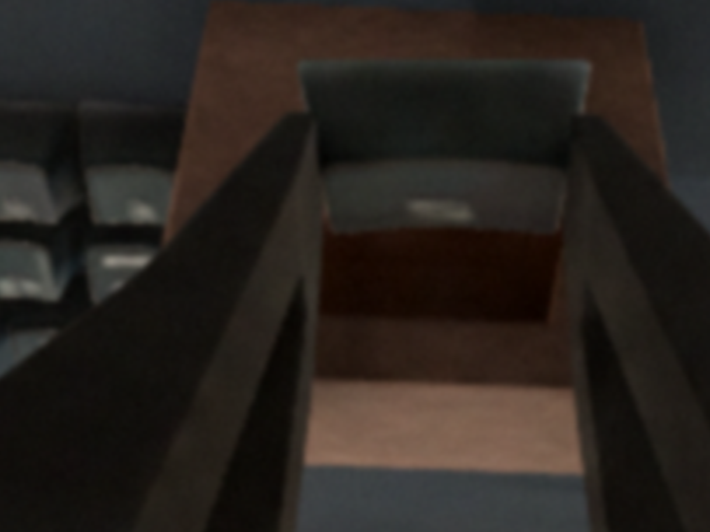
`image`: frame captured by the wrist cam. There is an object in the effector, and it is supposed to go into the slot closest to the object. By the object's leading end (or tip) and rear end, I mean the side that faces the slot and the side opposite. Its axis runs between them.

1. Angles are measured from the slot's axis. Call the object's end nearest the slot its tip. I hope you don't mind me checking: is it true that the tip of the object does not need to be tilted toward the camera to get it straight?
No
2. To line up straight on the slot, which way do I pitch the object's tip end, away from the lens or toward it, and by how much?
Toward the lens, 5°
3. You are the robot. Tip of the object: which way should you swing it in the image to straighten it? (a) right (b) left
b
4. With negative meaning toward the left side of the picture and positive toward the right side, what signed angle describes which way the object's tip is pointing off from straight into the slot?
+3°
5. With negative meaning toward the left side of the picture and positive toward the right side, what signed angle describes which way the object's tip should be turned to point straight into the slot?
-3°
